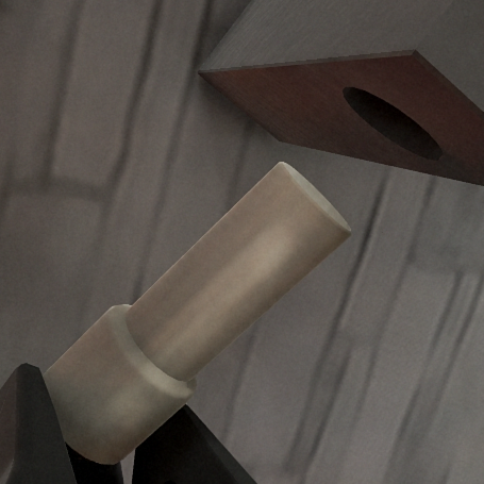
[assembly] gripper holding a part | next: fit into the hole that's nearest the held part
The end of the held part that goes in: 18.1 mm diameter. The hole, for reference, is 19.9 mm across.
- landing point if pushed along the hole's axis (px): [392, 100]
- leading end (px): [317, 196]

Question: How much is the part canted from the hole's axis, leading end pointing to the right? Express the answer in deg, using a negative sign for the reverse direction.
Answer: 9

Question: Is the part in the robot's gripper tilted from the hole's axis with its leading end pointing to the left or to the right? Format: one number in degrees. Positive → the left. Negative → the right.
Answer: -9

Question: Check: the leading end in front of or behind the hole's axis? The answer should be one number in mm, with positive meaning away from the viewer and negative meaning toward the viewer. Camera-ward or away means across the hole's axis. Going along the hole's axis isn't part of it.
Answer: -12

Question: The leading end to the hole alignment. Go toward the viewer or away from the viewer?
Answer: away
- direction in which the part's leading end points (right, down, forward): [0.67, -0.68, -0.29]
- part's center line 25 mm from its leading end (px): [204, 302]

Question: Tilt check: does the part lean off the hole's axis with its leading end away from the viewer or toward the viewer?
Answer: toward

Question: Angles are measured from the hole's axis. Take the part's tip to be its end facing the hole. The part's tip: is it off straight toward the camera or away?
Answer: Toward, by 12°.
